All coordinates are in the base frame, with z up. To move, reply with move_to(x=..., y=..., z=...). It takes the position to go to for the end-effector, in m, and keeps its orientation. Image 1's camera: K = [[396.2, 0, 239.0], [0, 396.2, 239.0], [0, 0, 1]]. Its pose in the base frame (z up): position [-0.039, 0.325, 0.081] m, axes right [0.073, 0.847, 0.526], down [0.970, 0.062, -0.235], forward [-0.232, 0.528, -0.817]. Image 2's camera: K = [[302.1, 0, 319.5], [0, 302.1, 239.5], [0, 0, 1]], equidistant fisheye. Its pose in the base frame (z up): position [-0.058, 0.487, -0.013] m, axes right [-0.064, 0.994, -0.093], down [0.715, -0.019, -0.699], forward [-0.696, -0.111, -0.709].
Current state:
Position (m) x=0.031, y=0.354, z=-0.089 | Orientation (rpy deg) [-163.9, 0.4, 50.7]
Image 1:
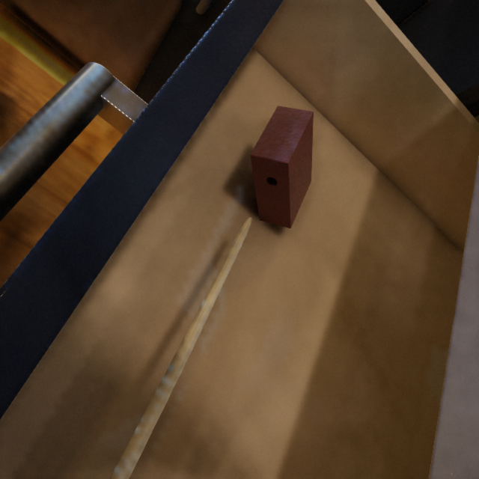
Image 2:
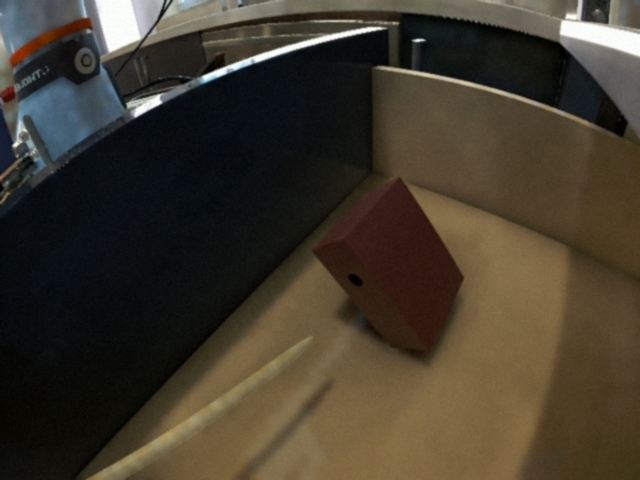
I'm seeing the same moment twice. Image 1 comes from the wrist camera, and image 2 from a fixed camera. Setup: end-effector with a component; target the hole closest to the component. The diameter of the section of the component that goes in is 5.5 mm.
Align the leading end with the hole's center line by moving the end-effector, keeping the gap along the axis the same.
move_to(x=0.031, y=0.354, z=-0.085)
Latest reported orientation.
[-163.9, 0.4, 50.7]
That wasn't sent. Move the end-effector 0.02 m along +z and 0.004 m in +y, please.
move_to(x=0.031, y=0.358, z=-0.069)
